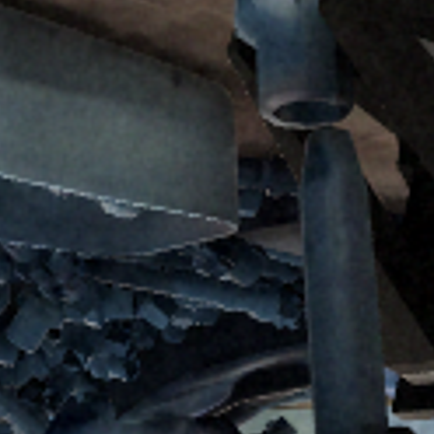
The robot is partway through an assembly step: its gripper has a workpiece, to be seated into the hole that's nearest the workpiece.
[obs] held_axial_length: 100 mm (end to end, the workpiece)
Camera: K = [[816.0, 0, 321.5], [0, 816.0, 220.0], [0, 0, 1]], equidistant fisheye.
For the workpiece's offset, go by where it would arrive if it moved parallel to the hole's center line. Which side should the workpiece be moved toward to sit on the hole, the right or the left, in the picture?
left
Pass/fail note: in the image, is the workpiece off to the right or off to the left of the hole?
Off to the right
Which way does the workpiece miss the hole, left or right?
right
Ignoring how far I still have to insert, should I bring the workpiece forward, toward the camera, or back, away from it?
I should bring it back.
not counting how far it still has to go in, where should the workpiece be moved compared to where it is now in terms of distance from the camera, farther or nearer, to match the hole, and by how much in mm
farther, 2.6 mm
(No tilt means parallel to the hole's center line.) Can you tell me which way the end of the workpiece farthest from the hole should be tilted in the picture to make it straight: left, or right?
Left
